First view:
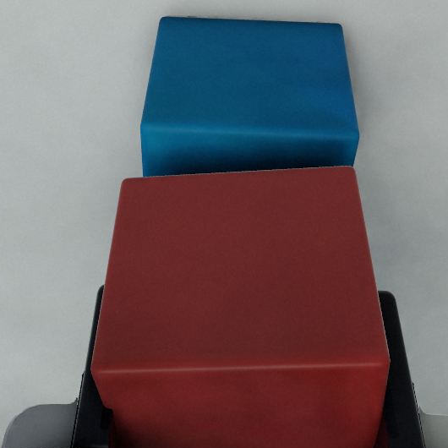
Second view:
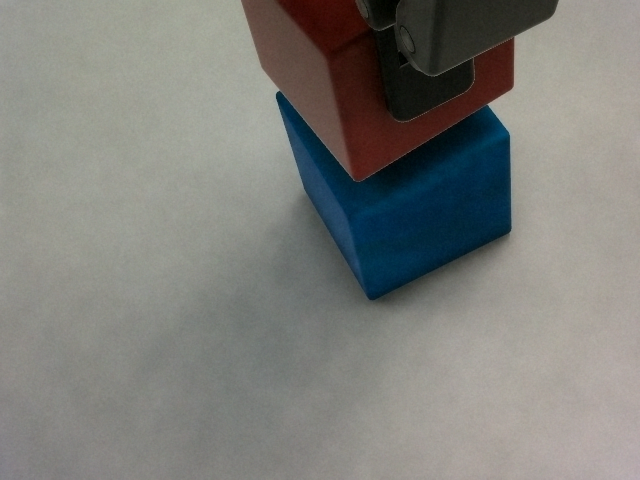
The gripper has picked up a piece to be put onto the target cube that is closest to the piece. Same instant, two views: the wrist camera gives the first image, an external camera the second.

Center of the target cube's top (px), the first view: (243, 209)
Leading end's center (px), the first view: (242, 248)
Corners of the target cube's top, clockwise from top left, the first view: (138, 125), (362, 135), (329, 279), (147, 270)
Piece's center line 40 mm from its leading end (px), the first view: (244, 398)
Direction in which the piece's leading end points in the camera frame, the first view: [0.04, -0.72, 0.70]
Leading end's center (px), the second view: (384, 78)
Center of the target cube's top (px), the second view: (387, 111)
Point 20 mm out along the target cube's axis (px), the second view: (379, 63)
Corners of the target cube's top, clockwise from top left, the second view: (272, 91), (424, 19), (512, 133), (346, 214)
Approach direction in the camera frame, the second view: [0.17, 0.53, 0.83]
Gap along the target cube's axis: 13.5 mm
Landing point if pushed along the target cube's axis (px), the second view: (389, 110)
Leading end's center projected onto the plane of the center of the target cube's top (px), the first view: (243, 208)
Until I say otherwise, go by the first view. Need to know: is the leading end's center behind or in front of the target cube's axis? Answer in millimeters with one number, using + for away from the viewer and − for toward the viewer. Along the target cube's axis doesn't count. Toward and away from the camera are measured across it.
-0.6
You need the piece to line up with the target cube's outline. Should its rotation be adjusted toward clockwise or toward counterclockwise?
It should be adjusted toward clockwise.
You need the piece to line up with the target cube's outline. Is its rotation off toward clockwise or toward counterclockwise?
It's off toward counterclockwise.
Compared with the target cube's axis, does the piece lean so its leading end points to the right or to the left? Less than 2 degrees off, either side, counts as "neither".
neither
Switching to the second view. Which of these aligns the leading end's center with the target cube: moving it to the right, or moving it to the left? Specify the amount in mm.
Left, 0.6 mm
